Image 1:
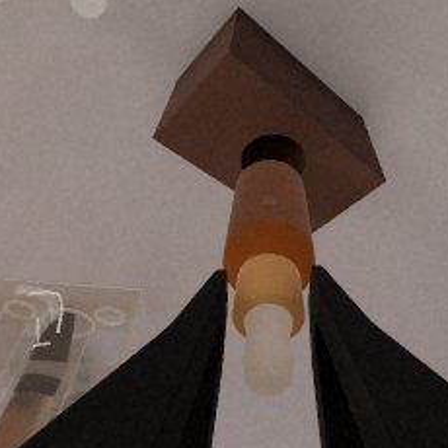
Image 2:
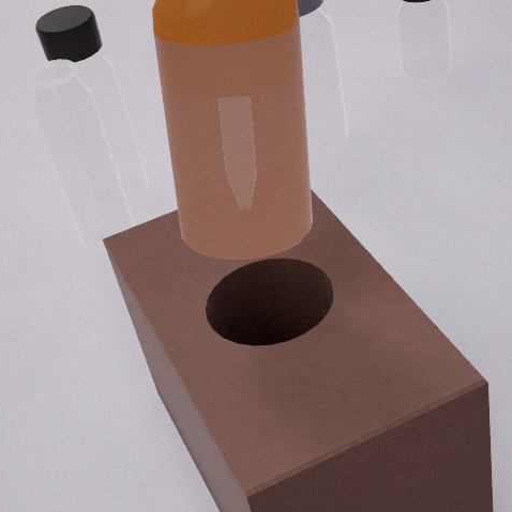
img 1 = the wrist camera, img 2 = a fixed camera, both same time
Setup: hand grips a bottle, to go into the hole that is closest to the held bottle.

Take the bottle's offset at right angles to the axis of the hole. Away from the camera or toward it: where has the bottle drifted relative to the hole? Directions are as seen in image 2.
Away from it
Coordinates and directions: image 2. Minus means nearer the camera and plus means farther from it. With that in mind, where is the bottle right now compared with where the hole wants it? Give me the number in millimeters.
+1.1 mm
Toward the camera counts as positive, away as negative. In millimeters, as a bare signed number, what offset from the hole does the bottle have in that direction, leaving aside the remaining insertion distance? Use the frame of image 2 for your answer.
-1.1
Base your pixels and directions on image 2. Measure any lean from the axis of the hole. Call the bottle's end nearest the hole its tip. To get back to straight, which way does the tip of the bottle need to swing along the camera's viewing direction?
Away from the camera
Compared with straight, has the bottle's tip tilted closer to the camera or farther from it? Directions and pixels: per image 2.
Closer to the camera.
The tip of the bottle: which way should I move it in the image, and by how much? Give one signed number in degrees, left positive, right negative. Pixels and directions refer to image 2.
-6.8°
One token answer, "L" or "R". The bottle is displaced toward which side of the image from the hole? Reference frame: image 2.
L
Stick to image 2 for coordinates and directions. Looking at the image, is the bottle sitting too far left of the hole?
Yes
